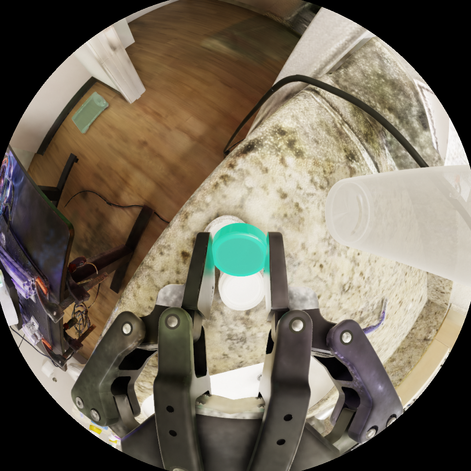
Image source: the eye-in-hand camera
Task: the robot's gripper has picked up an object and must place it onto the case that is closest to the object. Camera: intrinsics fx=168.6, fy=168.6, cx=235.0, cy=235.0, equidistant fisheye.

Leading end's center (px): (240, 247)
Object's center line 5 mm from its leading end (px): (239, 253)
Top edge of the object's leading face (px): (239, 222)
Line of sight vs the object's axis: 38 degrees
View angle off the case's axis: 12 degrees
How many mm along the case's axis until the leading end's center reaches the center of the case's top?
Can't tell exactly from nearly end-on: about 8 to 19 mm. A side view would settle it.
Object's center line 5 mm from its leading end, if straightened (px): (241, 249)
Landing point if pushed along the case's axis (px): (237, 243)
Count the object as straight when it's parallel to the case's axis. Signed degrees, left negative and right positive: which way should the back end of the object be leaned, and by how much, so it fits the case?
+11°
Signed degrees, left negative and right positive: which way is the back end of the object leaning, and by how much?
-11°
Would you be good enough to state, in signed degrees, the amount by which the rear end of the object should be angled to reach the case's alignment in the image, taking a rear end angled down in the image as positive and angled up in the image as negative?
-26°
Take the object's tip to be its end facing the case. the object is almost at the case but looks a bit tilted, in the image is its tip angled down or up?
its tip is angled up.
